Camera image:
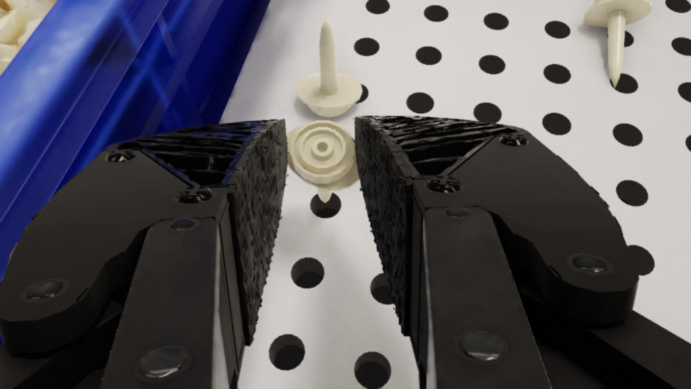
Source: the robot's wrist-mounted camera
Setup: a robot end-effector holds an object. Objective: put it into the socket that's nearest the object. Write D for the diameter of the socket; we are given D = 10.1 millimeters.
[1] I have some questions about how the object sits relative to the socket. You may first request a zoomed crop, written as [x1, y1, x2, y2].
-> [260, 130, 370, 240]
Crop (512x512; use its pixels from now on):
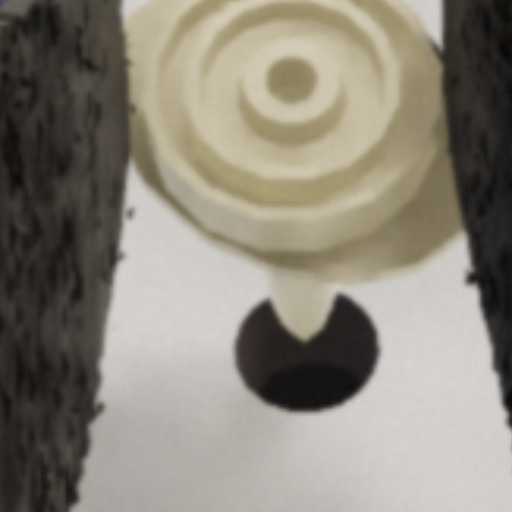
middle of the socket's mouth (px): [306, 348]
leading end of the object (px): [305, 342]
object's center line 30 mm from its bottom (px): [295, 149]
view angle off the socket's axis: 30°
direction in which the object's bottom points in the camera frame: [-0.01, 0.40, 0.92]
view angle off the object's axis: 22°
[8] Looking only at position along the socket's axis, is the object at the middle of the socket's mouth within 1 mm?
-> yes
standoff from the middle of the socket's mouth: 0.8 mm
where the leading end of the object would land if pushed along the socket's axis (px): [305, 347]
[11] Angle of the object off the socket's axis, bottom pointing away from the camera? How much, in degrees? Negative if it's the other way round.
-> 8
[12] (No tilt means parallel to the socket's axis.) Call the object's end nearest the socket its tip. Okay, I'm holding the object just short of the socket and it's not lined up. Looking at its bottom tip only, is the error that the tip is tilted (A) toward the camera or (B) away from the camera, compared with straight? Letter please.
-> B
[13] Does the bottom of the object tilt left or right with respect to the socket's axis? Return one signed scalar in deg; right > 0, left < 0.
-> -1
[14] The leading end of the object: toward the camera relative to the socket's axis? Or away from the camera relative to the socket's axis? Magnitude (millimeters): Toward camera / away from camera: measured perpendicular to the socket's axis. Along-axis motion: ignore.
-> away, 0.1 mm
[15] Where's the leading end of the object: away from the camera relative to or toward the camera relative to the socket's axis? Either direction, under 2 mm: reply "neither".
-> neither
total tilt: 8°
